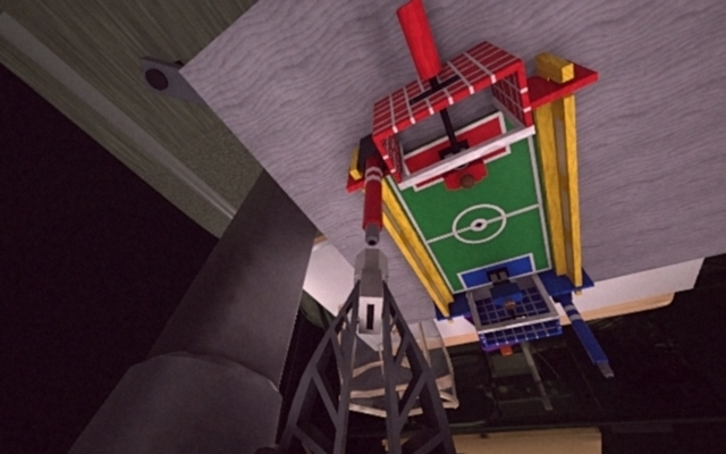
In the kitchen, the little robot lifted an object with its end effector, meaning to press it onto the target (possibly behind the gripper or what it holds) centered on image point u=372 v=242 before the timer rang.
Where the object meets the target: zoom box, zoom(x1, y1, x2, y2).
zoom(320, 220, 440, 340)
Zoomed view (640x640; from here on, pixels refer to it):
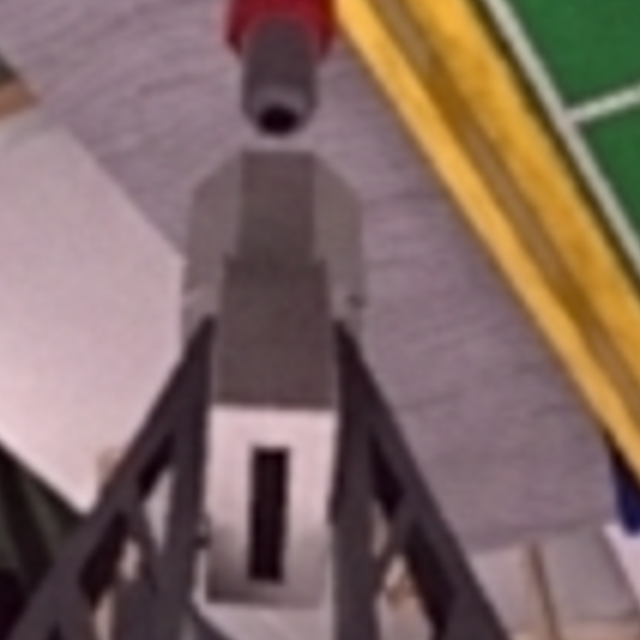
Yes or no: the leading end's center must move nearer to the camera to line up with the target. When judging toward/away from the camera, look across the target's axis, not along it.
no
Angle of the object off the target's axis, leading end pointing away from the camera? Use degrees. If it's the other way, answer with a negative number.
14
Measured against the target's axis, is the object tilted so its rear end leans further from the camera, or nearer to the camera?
nearer
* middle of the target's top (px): (279, 120)
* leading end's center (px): (275, 217)
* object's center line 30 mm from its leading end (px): (269, 438)
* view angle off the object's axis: 35°
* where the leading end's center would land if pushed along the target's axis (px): (277, 96)
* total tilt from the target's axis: 14°
